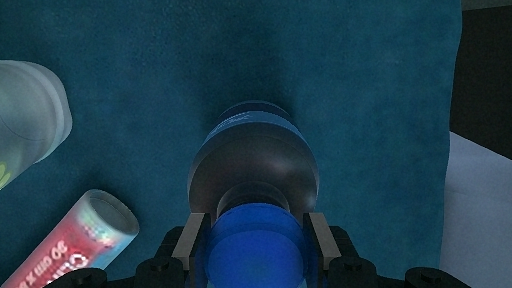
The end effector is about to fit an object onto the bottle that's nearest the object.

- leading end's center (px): [256, 243]
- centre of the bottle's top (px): [253, 231]
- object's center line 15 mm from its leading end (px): [257, 268]
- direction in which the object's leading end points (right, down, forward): [-0.01, -0.31, 0.95]
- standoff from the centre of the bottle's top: 5.2 mm
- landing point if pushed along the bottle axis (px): [256, 236]
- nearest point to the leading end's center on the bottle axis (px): [254, 237]

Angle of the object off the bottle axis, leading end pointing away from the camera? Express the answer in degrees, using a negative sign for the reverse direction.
-4

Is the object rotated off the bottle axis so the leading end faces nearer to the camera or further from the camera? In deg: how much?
nearer, 4°

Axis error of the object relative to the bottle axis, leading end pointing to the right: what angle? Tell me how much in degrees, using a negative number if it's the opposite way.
1

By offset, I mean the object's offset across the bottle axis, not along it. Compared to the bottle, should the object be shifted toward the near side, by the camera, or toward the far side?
Toward the near side, 2.3 mm.

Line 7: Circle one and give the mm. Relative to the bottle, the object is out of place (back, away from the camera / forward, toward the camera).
Back, away from the camera, 2.3 mm
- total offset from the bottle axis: 2.4 mm
